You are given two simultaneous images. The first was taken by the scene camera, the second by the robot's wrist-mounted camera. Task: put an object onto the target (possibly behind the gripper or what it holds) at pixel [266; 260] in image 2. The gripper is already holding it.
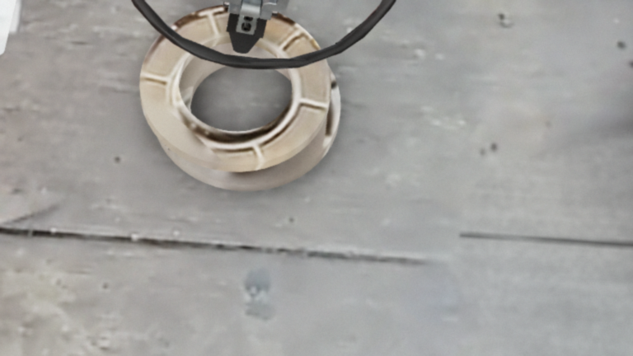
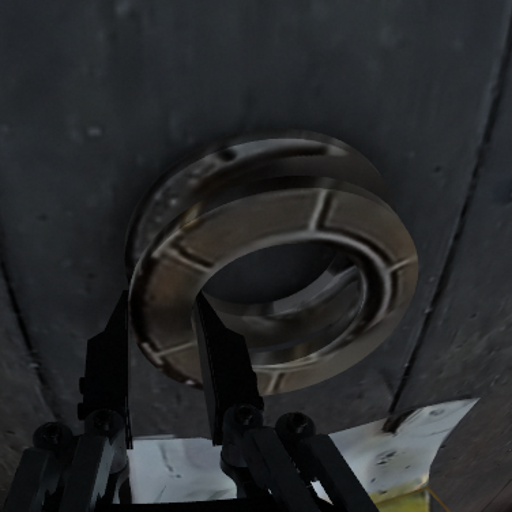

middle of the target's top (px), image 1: (246, 103)
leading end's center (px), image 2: (275, 297)
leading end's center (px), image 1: (235, 89)
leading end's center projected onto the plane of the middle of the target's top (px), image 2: (268, 271)
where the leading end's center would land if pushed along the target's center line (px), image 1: (235, 103)
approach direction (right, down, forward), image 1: [-0.02, 0.51, 0.86]
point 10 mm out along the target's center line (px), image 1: (246, 93)
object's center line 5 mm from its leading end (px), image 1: (235, 84)

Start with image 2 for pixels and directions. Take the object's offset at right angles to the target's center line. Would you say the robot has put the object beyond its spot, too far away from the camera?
Yes

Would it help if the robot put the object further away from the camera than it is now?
No
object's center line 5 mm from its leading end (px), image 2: (278, 307)
